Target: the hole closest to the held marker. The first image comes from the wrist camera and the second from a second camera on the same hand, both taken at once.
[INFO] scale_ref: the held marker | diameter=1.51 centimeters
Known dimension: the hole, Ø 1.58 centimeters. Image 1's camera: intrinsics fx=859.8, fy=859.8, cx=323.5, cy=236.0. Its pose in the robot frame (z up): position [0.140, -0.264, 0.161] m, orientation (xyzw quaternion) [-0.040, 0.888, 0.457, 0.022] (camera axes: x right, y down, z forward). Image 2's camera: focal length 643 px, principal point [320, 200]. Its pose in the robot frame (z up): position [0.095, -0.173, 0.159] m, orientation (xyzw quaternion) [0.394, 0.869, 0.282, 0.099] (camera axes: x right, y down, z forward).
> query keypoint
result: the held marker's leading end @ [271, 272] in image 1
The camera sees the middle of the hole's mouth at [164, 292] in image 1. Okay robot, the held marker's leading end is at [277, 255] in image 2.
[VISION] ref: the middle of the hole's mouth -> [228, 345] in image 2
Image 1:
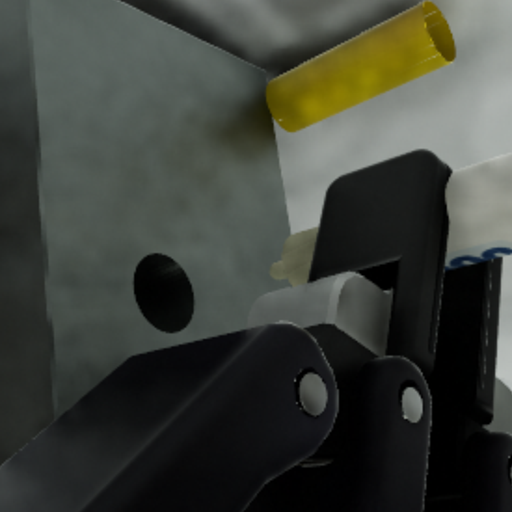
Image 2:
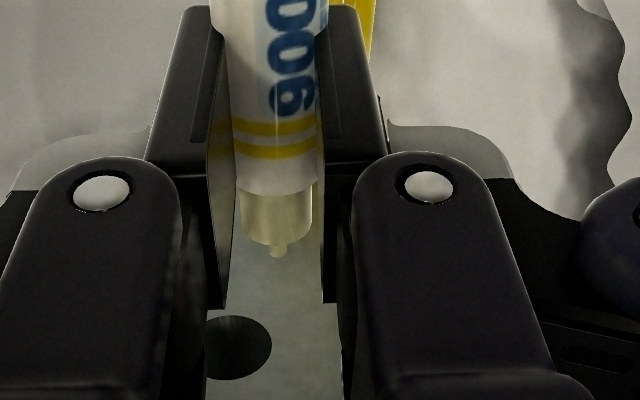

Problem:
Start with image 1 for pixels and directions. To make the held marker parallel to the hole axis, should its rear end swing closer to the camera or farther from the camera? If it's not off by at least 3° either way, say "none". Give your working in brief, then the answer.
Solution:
Leading end at [271, 272]
30 mm back along its center line: [402, 234]
If it were straight, that would be at [406, 223]
The difference has a component of 6.4 px closer to the camera
At about 2.64 px/mm, that's 6.4 / 2.64 = 2.4 mm
Its rear end leans asin(2.4 / 30) = 5° that way, so its leading end points farther from the camera
Answer: Farther
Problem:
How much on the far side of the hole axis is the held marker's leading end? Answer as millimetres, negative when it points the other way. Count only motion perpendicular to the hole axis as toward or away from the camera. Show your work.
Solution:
Image 1: leading end at [271, 272], hole at [164, 292]
Image 2: leading end at [277, 255], hole at [228, 345]
Let g be the gap along the axis, d the offset away from image 1's camera, and s the offset downward in image 1
s ≈ 3.6 mm
In image 1 it looks 19.7 mm out along the axis: 0.74 g + 0.68 d - 0.01 s = 19.7
In image 2 it looks 9.2 mm across the axis (right is positive): 0.81 d + 0.59 s = 9.2
Solving: g = 18.6 mm, d = 8.7 mm
Answer: 8.7
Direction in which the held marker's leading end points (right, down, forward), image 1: [-0.77, 0.24, 0.59]
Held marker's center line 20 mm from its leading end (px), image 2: [274, 161]
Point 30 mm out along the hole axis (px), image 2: [220, 213]
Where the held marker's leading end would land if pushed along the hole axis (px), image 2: [277, 331]
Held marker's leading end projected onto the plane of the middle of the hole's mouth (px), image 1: [199, 299]
